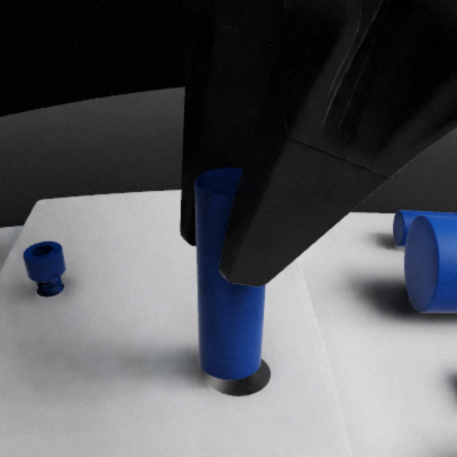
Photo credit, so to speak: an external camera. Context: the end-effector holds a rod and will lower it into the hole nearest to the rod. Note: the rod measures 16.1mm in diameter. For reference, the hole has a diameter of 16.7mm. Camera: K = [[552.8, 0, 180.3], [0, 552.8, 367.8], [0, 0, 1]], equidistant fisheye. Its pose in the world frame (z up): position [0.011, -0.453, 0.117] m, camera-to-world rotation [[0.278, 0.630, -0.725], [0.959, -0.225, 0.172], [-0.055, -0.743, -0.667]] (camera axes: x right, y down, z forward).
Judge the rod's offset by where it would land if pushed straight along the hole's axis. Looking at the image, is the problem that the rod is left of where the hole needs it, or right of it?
It's left of it.
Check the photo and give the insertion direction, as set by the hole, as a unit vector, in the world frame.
[0.00, 0.00, -1.00]
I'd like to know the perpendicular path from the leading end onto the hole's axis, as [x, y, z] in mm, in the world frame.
[2.5, 1.3, 0.0]
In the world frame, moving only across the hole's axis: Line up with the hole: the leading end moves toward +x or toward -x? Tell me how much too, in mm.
+x, 3 mm
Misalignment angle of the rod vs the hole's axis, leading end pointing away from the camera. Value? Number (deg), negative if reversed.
-2
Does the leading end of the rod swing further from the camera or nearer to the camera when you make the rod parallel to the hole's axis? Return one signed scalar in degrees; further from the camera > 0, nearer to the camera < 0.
2
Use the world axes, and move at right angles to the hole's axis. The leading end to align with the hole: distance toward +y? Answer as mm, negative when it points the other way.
1
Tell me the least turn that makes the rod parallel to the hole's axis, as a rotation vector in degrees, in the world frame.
[2, 2, 0]
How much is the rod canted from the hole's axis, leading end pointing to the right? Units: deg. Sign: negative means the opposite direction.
-1
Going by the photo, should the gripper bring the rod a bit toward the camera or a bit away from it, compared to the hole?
A bit toward the camera, 2 mm.
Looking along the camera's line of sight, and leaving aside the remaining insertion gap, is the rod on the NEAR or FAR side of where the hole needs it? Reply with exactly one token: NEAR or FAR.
FAR
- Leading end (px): (229, 361)
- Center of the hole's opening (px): (237, 372)
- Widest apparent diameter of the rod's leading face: 62 px
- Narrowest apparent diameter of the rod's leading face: 39 px
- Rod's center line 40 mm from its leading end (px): (232, 217)
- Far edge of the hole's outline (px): (237, 351)
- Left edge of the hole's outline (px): (205, 372)
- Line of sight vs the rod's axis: 51°
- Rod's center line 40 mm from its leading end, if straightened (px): (229, 221)
